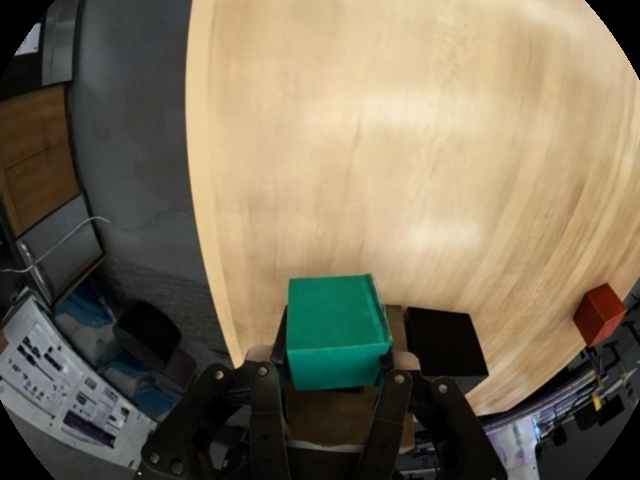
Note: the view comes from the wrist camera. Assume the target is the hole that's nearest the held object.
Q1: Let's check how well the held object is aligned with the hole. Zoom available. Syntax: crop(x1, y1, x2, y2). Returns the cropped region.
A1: crop(220, 280, 400, 460)
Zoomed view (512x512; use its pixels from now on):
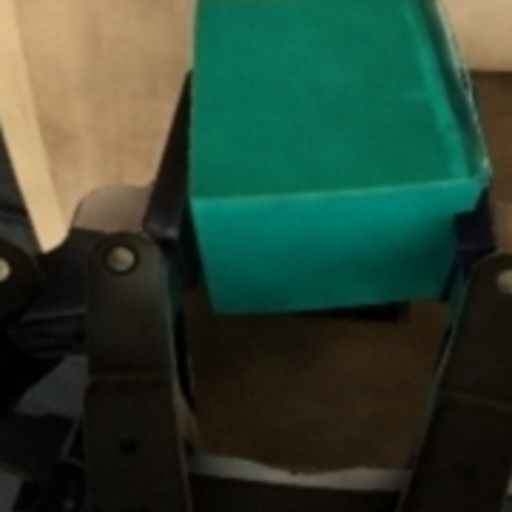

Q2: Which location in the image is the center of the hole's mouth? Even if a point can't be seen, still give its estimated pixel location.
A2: [318, 227]

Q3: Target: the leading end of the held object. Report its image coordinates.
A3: [320, 213]

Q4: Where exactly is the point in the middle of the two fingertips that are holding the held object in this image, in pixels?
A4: [330, 102]

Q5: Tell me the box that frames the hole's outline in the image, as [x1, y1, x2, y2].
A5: [201, 141, 417, 323]

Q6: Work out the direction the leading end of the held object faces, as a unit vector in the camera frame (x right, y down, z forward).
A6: [0.00, 0.84, 0.54]

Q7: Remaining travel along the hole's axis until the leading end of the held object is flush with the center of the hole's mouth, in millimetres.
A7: 21 mm

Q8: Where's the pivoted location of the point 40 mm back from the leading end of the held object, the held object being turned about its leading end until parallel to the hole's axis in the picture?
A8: [330, 93]

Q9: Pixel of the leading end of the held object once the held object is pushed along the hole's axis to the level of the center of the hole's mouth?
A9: [316, 257]

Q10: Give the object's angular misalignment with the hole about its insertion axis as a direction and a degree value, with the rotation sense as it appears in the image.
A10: anticlockwise 11 deg

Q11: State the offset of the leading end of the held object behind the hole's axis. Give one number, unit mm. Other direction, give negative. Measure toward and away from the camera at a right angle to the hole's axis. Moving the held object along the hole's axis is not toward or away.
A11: -8

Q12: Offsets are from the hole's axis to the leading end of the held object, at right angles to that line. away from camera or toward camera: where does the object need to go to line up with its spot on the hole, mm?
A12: away from camera, 8 mm

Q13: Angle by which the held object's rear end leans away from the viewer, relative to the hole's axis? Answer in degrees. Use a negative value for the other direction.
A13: 0

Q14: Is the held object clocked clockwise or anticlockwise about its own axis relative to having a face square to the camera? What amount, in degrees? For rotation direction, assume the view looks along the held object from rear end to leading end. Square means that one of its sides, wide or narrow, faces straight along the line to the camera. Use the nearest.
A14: Anticlockwise, 9 degrees

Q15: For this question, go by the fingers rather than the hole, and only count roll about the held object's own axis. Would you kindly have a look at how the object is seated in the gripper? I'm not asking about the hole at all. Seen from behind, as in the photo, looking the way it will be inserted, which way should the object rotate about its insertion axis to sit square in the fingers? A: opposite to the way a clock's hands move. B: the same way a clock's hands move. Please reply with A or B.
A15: B

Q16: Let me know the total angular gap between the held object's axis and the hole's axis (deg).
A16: 1 degree
